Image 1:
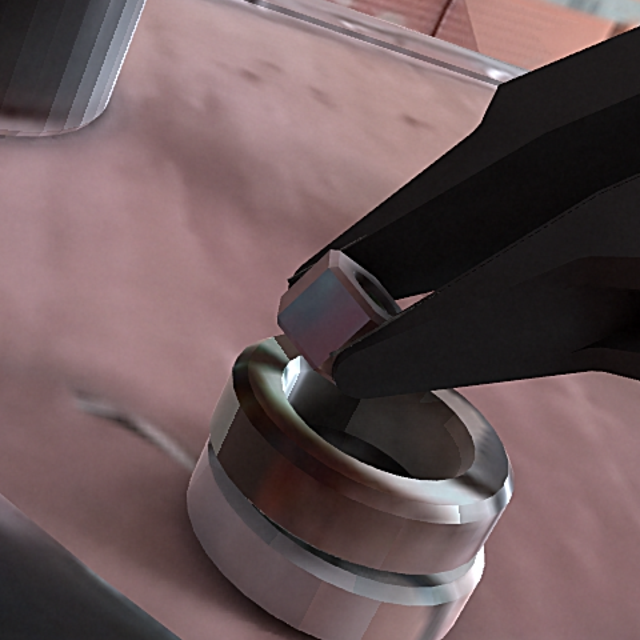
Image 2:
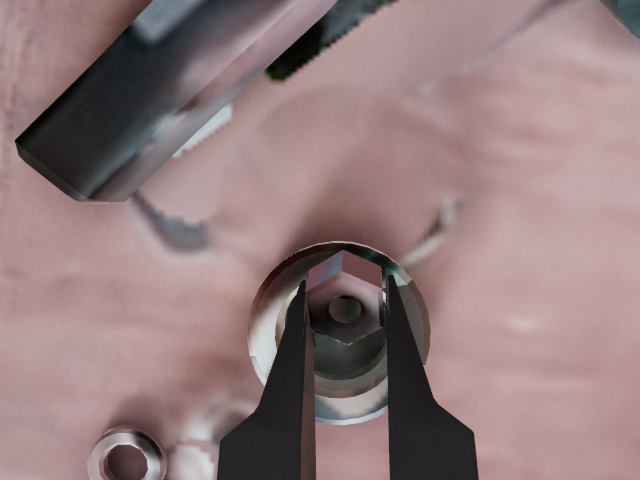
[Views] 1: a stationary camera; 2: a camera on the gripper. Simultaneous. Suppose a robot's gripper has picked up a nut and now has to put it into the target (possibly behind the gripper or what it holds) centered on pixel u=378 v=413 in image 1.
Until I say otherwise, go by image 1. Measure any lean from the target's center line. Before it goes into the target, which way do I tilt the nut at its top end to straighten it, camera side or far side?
Camera side
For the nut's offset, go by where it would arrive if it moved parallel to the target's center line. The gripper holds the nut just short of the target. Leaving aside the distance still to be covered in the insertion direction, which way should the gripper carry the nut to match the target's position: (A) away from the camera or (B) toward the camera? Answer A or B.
A
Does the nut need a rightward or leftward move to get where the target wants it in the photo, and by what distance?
Rightward, 10 mm
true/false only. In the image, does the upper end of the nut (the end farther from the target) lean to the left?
false
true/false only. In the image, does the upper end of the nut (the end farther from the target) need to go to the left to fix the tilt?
true
